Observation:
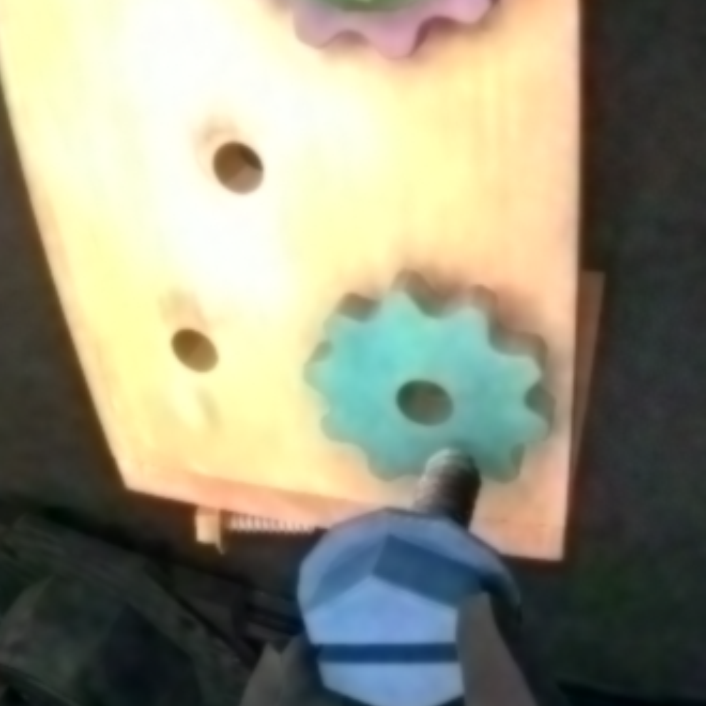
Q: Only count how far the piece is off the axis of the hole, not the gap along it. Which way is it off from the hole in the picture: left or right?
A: Right
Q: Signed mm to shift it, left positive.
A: 10.0 mm
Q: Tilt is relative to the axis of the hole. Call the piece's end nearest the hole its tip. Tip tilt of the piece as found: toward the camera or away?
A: As found, the tip is tilted 17° away from the camera.
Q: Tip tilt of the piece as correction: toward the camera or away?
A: As correction, the tip should be tilted 17° toward the camera.
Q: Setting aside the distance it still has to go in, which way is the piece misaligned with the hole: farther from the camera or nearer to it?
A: Farther
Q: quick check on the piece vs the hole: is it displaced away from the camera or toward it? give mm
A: away from the camera, 6.5 mm
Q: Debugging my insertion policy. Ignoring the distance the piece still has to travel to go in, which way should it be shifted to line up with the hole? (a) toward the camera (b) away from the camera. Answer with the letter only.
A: a
